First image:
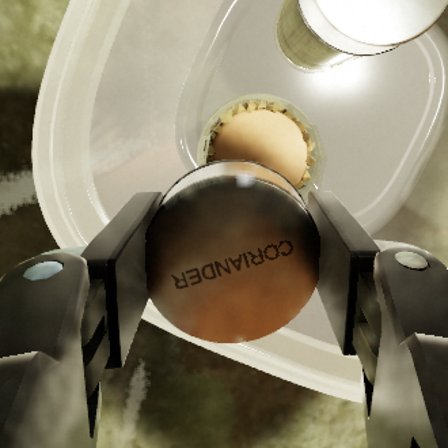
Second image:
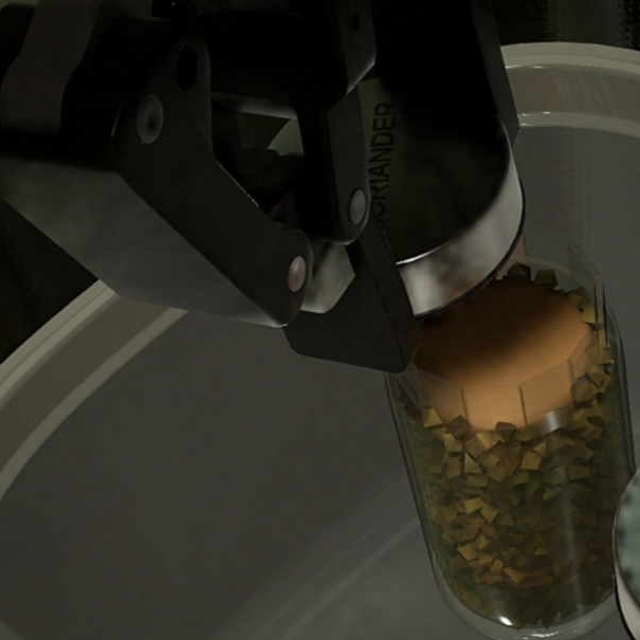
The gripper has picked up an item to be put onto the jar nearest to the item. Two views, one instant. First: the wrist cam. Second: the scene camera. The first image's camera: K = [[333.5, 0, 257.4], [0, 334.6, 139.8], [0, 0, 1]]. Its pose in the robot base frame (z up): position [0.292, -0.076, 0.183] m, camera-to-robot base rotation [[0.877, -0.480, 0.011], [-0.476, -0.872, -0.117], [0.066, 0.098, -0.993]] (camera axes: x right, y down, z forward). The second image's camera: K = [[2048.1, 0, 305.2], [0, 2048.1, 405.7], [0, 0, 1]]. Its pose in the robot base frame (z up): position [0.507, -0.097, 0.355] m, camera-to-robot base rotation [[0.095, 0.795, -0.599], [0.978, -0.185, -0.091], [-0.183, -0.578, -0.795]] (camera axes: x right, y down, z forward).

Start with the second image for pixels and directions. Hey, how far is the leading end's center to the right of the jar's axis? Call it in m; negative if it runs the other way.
-0.0131

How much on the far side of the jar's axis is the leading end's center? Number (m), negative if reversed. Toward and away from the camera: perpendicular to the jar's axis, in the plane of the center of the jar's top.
0.0175

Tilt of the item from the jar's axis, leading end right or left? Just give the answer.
Right

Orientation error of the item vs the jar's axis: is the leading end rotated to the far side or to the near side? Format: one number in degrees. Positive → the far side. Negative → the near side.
-1
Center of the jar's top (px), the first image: [262, 163]
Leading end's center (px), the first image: [233, 237]
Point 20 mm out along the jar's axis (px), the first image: [269, 177]
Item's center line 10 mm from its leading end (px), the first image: [232, 254]
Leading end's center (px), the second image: [397, 224]
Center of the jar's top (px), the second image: [492, 303]
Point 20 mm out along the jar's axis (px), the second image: [478, 225]
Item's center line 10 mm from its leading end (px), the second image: [385, 185]
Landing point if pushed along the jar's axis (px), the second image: [401, 242]
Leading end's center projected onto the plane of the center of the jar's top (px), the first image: [233, 230]
